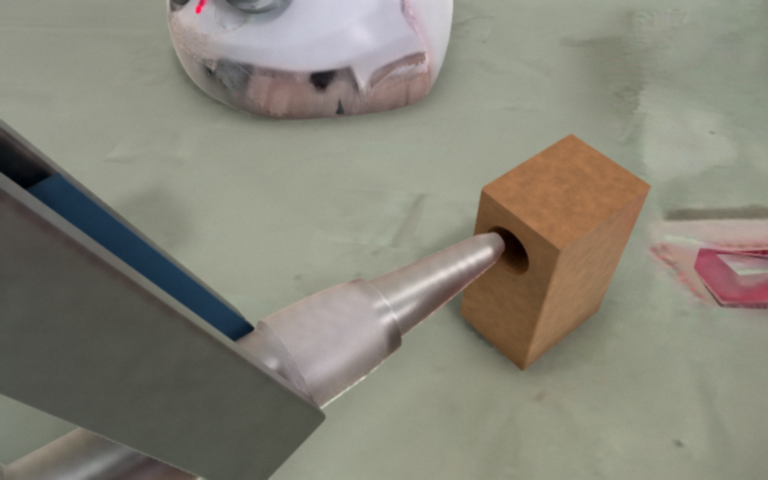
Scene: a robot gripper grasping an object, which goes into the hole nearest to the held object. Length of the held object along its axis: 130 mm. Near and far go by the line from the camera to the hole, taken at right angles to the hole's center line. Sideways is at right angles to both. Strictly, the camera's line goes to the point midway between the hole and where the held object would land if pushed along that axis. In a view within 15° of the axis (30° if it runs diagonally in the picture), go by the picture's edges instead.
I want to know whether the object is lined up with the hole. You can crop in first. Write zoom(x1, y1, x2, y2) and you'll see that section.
zoom(370, 110, 590, 330)
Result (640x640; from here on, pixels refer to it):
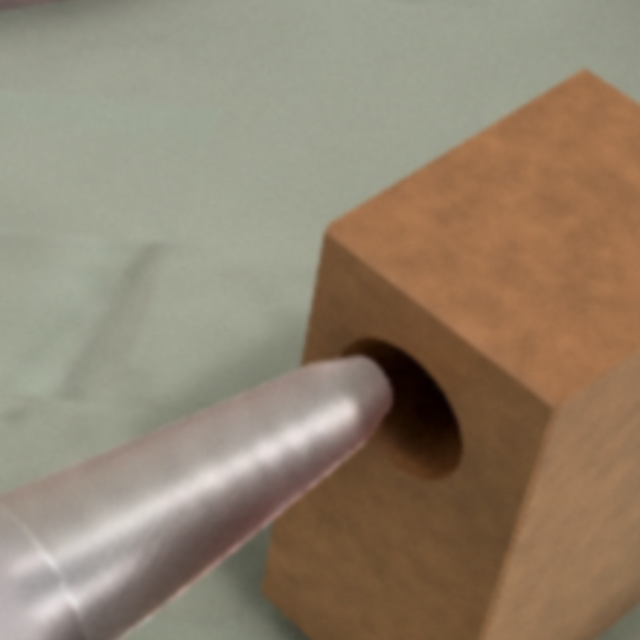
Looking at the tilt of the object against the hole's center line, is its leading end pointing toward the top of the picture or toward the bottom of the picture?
down
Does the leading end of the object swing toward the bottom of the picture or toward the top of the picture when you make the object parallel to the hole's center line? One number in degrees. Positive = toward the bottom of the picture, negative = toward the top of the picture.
-3
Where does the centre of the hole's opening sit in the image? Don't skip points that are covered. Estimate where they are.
(399, 409)
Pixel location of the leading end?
(371, 383)
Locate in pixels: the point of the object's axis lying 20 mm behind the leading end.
(178, 494)
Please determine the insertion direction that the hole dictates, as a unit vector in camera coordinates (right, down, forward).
[0.77, -0.46, 0.44]
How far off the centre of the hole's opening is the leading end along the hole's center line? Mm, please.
1.2 mm
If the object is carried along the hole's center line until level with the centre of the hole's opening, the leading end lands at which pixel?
(381, 376)
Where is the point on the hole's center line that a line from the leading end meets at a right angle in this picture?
(388, 416)
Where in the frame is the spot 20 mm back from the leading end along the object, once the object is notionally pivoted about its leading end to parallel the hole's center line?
(187, 505)
